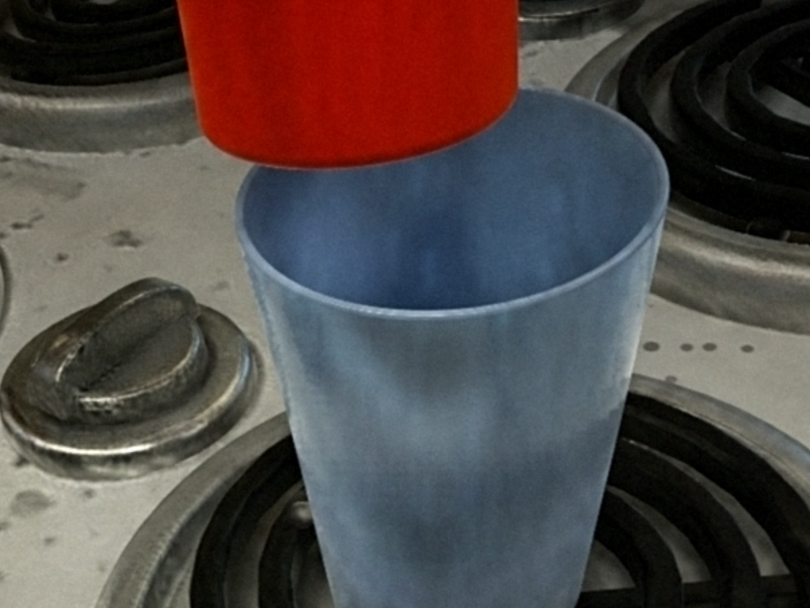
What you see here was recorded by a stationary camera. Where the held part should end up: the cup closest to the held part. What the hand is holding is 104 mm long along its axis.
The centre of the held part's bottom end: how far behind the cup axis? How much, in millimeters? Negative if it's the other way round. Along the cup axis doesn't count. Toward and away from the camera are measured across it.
-2
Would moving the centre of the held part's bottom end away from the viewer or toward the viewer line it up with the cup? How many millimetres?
away, 2 mm
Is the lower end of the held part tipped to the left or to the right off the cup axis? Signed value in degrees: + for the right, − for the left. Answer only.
-1
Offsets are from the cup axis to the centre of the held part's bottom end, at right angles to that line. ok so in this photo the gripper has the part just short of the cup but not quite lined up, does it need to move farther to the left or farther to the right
farther to the right
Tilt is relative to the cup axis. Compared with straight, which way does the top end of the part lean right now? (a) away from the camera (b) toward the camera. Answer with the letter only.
a
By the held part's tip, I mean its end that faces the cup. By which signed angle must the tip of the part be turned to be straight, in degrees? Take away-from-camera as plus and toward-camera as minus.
+9°
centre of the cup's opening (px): [448, 187]
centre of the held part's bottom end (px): [358, 113]
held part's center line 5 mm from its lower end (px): [353, 63]
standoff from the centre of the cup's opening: 11 mm
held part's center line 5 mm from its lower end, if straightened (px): [353, 66]
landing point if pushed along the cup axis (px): [368, 205]
